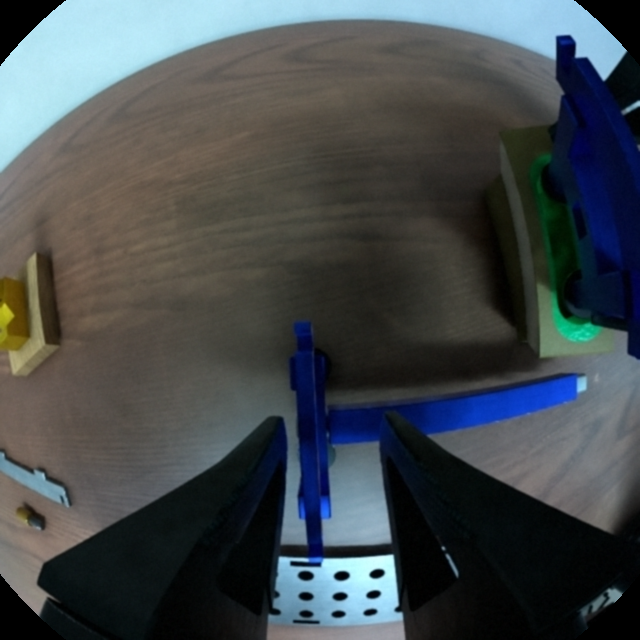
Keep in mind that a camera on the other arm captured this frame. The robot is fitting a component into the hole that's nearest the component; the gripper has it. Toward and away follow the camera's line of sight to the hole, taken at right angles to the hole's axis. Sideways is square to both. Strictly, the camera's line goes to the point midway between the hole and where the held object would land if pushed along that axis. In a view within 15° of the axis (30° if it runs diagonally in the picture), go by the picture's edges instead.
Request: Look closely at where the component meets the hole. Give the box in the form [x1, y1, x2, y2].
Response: [310, 20, 640, 350]
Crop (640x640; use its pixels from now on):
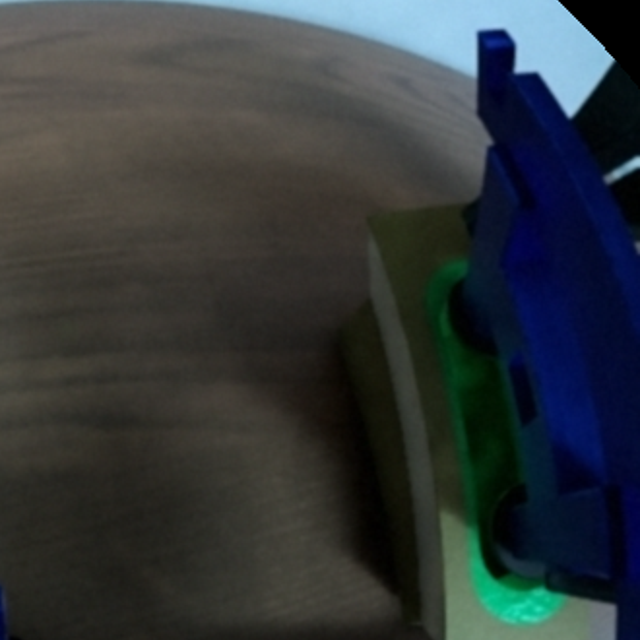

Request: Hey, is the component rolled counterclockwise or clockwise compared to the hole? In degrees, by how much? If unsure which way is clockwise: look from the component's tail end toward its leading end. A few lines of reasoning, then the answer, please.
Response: Across its leading end, its midline runs from (473, 279) to (532, 578)
Matched to the hole, that would run from (474, 279) to (530, 578)
So it's rolled about 1° counterclockwise
=> 1 degree counterclockwise

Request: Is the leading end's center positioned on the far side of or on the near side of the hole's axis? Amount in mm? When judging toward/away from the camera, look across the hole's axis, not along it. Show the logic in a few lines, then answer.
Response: Leading end at (512, 421), hole at (509, 431)
Gap along the axis ≈ 4.0 mm
Pushed straight in, it lands at (508, 424)
Its miss has a component of 3.3 px to the far side
Scale that way ≈ 3.42 px/mm
Offset = 3.3 / 3.42 = 1.0 mm
=> 1.0 mm to the far side

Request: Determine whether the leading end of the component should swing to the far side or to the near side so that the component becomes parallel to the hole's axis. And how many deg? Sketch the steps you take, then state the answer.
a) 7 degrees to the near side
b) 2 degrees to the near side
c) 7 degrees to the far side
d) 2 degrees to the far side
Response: Leading end at (512, 421)
50 mm back along its center line: (572, 362)
If it were straight, that would be at (583, 361)
The difference has a component of 9.9 px to the near side
At about 4.68 px/mm, that's 9.9 / 4.68 = 2.1 mm
Its tail end leans asin(2.1 / 50) = 2° that way, so its leading end points to the far side
=> b

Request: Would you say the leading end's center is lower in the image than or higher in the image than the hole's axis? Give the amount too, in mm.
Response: 1.6 mm higher

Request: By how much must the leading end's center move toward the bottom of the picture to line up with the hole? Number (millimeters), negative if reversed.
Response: 1.6

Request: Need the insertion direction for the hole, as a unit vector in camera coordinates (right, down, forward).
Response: [0.58, -0.07, 0.81]

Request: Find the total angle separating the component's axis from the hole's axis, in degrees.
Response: 3
